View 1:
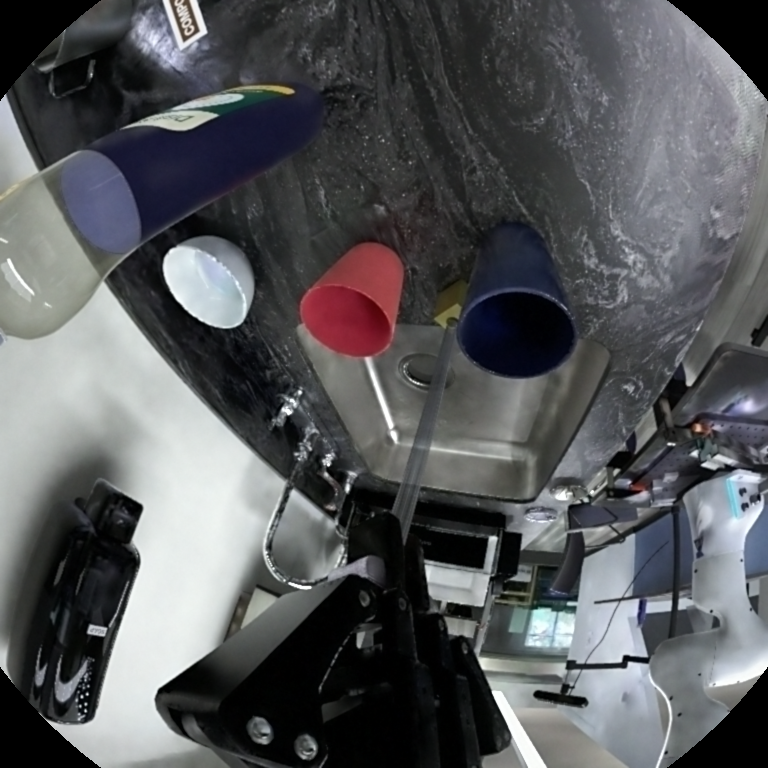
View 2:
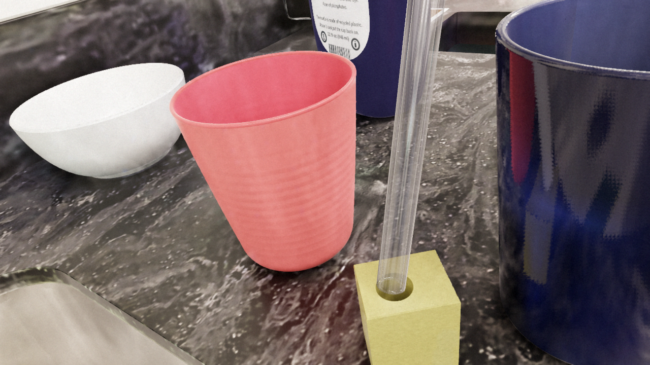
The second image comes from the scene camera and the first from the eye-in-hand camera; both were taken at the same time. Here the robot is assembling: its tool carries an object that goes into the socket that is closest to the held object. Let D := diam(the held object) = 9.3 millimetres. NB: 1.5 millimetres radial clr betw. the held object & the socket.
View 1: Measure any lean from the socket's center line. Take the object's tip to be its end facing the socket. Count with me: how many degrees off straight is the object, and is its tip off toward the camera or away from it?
17 degrees, away from the camera.

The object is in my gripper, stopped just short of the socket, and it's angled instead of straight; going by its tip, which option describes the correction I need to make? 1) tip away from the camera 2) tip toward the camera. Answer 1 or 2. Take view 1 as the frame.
2

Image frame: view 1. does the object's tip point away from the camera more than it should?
yes

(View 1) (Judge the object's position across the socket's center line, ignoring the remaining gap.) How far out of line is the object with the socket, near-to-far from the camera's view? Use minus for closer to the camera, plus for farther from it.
+2 mm

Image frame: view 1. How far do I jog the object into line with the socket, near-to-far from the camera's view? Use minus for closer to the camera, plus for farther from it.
-2 mm
